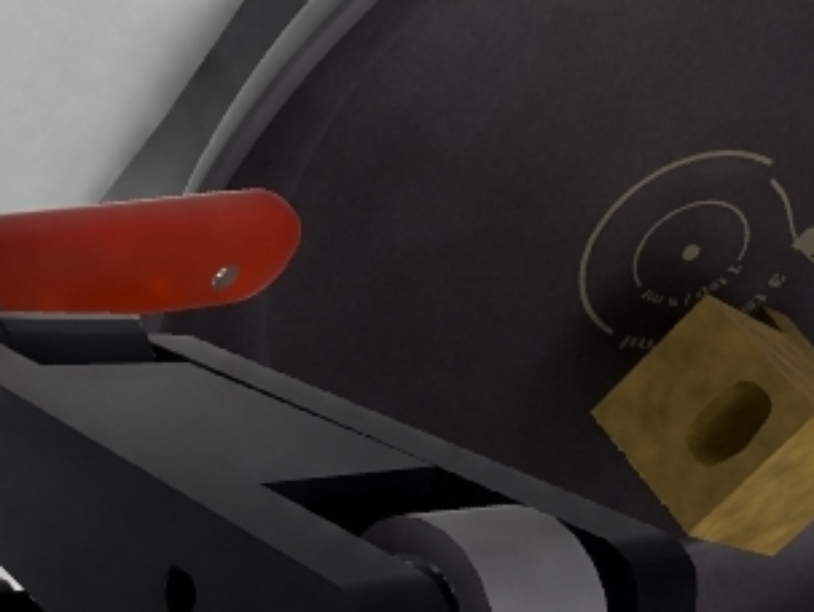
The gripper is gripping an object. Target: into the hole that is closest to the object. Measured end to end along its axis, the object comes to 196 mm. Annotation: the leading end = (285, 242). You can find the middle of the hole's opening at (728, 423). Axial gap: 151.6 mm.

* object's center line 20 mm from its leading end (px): (193, 252)
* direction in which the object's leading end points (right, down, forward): [0.69, -0.10, 0.72]
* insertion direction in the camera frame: [0.70, 0.25, 0.67]
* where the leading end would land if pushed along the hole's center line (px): (727, 414)
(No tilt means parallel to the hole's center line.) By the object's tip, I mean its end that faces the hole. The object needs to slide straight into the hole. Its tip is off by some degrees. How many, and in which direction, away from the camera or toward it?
8 degrees, away from the camera.
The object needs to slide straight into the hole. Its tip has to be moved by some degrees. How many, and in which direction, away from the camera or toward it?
8 degrees, toward the camera.
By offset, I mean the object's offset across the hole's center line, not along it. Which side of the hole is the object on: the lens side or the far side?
the far side
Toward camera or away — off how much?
1.1 mm away from the camera.
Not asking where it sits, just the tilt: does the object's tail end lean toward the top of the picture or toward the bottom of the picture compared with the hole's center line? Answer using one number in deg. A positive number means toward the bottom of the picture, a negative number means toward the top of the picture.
18
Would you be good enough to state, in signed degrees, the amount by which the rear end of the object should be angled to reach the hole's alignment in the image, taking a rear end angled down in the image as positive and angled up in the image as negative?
-18°
